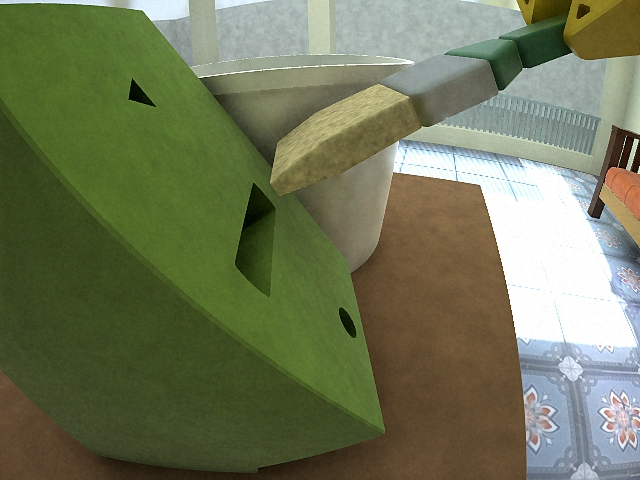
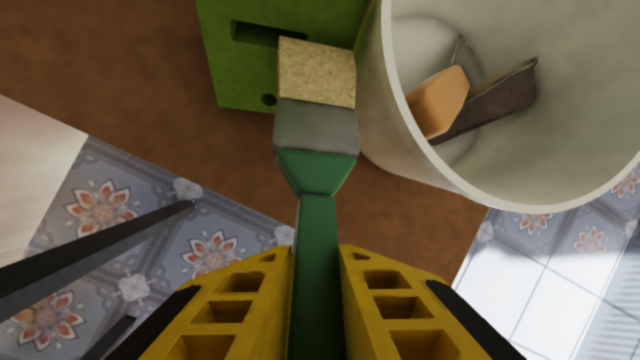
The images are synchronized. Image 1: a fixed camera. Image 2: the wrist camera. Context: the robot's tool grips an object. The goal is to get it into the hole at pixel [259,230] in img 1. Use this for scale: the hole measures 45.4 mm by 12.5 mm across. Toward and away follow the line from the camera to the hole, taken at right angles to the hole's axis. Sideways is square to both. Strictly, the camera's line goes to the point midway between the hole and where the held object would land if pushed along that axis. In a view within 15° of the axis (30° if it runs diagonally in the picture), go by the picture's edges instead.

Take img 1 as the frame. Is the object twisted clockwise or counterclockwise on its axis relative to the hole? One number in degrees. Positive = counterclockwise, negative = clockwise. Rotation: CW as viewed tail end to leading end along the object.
-2
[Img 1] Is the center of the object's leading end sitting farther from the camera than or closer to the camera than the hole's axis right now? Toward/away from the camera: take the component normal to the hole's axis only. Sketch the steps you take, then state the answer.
Img 1: leading end at (277, 164), hole at (259, 230)
Img 2: leading end at (316, 47), hole at (270, 37)
Let g be the gap along the axis, d the offset away from img 1's camera, and s the offset downward in img 1
s ≈ -13.5 mm
In img 1 it looks 17.1 mm out along the axis: 0.92 g + 0.39 d + 0.03 s = 17.1
In img 2 it looks 26.6 mm across the axis (right is positive): 0.98 d - 0.22 s = 26.6
Solving: g = 8.8 mm, d = 24.1 mm
Final answer: Farther
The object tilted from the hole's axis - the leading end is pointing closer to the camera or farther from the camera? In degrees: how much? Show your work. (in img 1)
If it were straight, the object would be seen about 76° from end-on
It's seen about 78° from end-on
Its tail end leans 78 - 76 = 2° farther from the camera, so its leading end points closer to the camera
Final answer: 2° closer
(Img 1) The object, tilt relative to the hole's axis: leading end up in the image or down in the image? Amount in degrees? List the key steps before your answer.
Leading end at (277, 164)
50 mm back along its center line: (408, 96)
If it were straight, that would be at (403, 85)
The difference has a component of 12.2 px down in the image
At about 3.02 px/mm, that's 12.2 / 3.02 = 4.0 mm
Its tail end leans asin(4.0 / 50) = 5° that way, so its leading end points up in the image
Final answer: 5° up
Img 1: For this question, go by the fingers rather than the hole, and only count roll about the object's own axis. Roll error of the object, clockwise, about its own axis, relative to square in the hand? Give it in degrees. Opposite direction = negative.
12
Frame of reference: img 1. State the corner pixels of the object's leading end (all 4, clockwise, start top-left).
(276, 141), (284, 152), (279, 198), (268, 183)
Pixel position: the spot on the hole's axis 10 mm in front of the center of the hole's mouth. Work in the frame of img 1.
(288, 211)
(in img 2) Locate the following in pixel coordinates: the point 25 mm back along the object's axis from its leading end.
(316, 78)
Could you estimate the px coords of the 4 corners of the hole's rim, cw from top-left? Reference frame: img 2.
(229, 18), (309, 34), (306, 53), (231, 40)
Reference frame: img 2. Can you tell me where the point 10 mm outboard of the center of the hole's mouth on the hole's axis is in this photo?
(268, 47)
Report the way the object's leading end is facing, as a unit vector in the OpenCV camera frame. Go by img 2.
[0.00, -0.91, 0.41]
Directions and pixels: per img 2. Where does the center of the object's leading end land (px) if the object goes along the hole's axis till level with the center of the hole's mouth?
(316, 38)
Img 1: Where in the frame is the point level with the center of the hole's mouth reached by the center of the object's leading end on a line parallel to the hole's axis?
(257, 178)
